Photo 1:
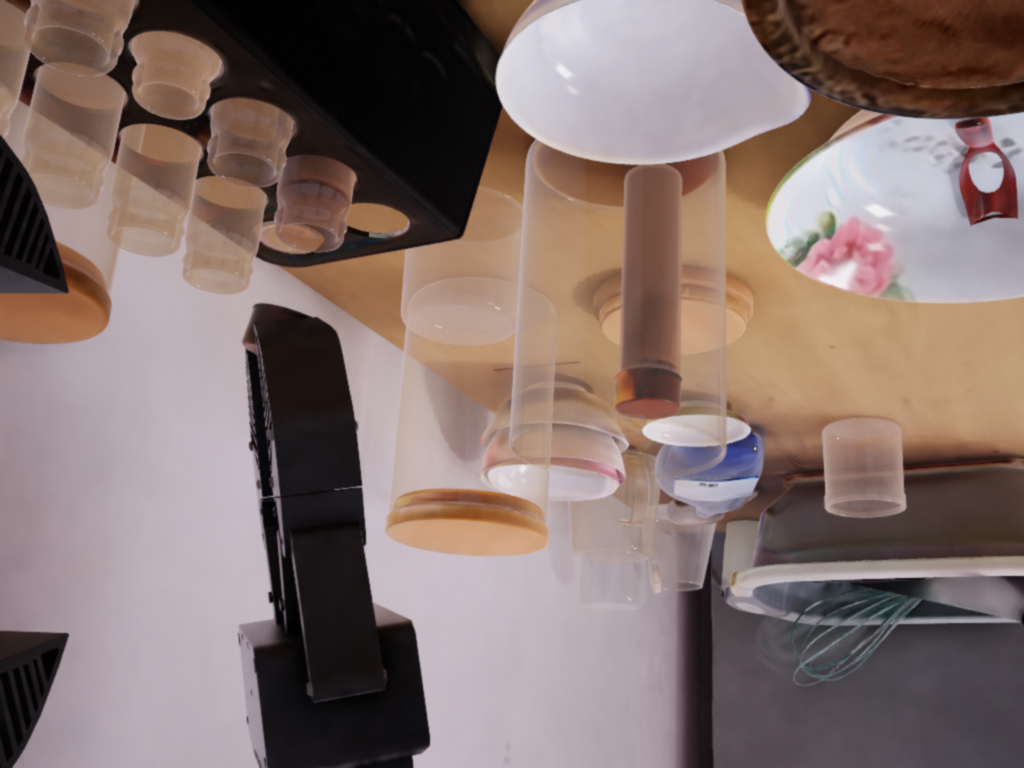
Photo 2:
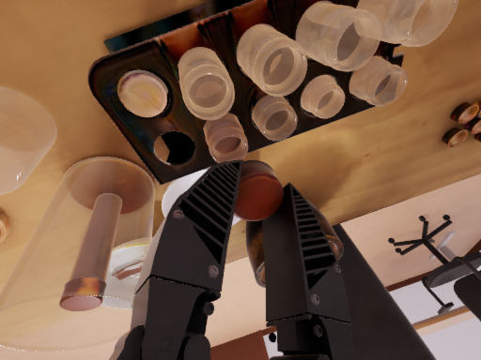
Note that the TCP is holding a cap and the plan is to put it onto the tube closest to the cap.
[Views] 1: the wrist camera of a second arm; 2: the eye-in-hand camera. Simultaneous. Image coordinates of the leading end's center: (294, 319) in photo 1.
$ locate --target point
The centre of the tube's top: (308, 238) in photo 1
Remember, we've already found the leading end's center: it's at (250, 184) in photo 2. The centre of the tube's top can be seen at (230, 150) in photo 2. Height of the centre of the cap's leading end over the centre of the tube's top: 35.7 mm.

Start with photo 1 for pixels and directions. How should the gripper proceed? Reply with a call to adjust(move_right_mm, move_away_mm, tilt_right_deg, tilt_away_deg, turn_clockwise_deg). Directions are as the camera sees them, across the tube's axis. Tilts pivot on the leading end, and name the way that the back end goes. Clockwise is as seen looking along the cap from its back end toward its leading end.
adjust(1.4, 4.3, 11, -10, 0)
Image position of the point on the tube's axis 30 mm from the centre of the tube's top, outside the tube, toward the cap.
(299, 310)
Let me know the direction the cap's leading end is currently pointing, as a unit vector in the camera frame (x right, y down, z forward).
[0.28, -0.94, 0.21]
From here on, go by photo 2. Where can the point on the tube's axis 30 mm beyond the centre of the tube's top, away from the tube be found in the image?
(240, 179)
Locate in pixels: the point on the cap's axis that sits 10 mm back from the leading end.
(254, 193)
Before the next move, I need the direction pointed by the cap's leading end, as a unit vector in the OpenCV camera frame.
[-0.16, -0.45, 0.88]
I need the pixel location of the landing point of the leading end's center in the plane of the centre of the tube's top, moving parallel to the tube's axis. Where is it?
(236, 150)
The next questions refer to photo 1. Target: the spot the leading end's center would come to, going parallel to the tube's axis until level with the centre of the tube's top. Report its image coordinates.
(305, 232)
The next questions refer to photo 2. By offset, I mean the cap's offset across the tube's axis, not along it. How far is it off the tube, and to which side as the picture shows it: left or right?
4.2 mm to the right
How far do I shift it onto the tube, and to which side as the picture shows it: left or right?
4.2 mm to the left
